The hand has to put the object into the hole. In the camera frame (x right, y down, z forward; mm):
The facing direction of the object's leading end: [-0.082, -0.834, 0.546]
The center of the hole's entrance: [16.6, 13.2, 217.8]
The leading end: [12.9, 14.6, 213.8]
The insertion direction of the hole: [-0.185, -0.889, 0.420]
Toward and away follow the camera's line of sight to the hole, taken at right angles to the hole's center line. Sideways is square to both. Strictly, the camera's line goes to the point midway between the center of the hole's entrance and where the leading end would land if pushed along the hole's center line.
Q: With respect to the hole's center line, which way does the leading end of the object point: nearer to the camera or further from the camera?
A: further

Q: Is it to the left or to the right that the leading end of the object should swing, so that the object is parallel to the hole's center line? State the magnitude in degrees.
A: 4.6° left

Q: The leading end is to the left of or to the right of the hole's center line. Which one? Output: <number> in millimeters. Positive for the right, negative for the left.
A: -3.7

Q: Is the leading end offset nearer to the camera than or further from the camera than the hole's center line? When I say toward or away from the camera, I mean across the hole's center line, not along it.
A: nearer
